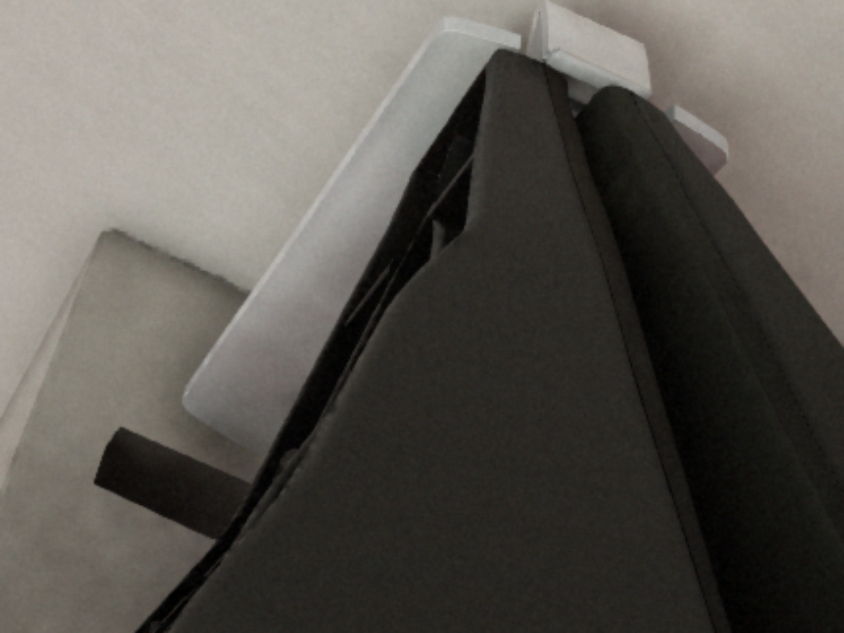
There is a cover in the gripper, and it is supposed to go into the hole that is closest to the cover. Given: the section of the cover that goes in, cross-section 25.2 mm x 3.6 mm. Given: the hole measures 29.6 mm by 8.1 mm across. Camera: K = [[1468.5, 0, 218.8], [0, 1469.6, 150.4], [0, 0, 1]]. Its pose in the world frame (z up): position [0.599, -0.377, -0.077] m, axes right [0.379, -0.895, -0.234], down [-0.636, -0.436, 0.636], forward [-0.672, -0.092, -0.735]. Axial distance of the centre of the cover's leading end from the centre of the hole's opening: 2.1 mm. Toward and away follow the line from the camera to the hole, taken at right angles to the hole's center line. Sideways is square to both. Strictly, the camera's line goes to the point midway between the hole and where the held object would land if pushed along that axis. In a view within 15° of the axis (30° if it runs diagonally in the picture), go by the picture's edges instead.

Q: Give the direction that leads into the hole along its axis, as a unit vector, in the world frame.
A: [-1.00, 0.00, 0.00]

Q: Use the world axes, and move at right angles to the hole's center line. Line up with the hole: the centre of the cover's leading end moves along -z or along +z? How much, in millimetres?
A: 7.7 mm +z

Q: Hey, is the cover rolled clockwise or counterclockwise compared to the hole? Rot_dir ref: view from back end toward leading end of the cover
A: counterclockwise

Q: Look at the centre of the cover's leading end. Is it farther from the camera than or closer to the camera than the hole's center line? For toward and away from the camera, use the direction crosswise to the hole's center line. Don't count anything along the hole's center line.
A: farther

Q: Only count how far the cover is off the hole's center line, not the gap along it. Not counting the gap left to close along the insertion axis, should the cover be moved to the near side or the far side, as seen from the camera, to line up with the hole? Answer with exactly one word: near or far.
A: near

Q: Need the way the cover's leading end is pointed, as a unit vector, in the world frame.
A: [-1.00, -0.01, -0.05]

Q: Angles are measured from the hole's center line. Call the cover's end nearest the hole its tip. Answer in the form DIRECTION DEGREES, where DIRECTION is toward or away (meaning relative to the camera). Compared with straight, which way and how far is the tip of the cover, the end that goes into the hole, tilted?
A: away 3

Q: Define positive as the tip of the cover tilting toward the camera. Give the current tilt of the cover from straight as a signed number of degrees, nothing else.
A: -3

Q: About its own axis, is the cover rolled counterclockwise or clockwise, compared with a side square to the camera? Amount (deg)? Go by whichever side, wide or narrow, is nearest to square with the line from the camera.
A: 24 degrees counterclockwise
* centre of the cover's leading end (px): (280, 453)
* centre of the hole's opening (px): (233, 511)
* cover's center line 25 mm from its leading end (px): (383, 329)
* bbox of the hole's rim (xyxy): [91, 423, 367, 601]
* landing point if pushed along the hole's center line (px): (273, 462)
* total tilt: 3 degrees
